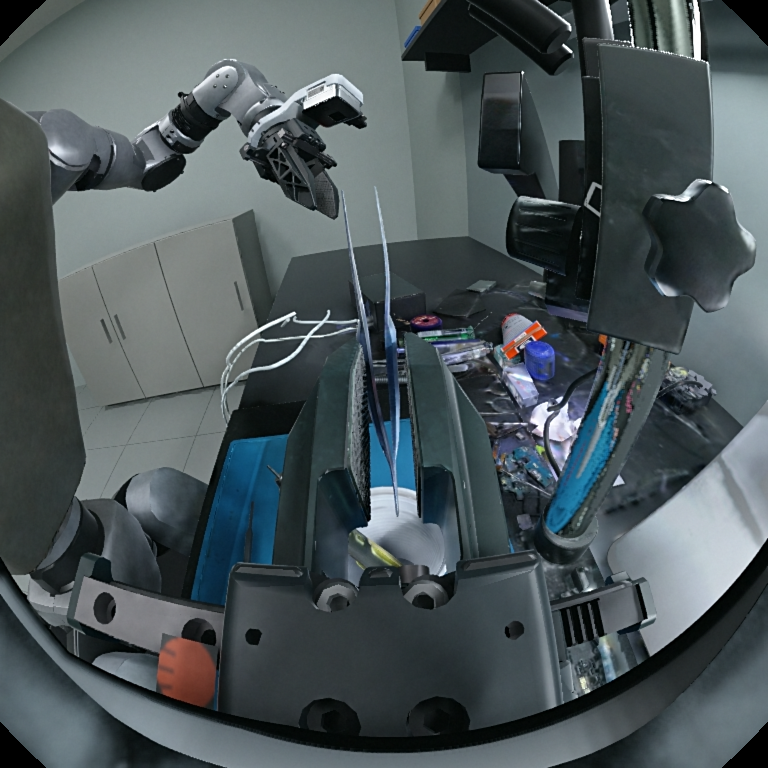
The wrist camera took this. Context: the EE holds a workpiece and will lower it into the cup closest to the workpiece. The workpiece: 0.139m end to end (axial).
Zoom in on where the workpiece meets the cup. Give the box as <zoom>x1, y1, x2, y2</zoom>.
<zoom>260, 390, 520, 650</zoom>
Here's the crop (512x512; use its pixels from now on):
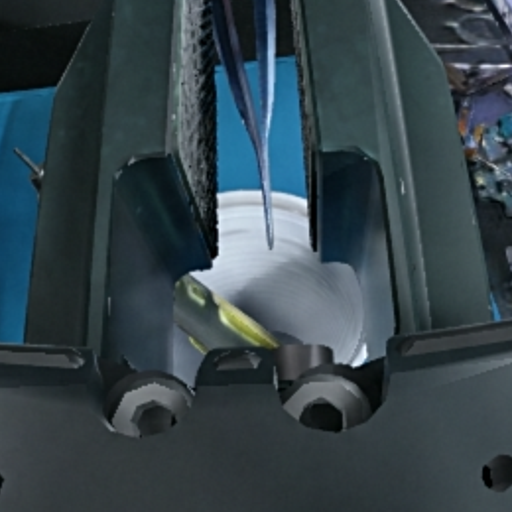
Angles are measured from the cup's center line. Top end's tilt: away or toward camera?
toward
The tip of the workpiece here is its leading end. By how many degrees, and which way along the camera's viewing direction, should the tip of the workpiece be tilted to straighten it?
4.0° toward the camera
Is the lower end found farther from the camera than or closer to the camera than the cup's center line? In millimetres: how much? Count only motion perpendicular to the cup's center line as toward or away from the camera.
Farther, 8.3 mm
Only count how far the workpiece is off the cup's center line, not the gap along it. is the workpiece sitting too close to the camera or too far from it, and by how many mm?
too far from the camera, 8.3 mm
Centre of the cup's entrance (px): (241, 295)
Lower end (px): (271, 236)
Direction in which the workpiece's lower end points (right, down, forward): [0.09, 0.78, 0.62]
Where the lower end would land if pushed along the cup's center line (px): (274, 263)
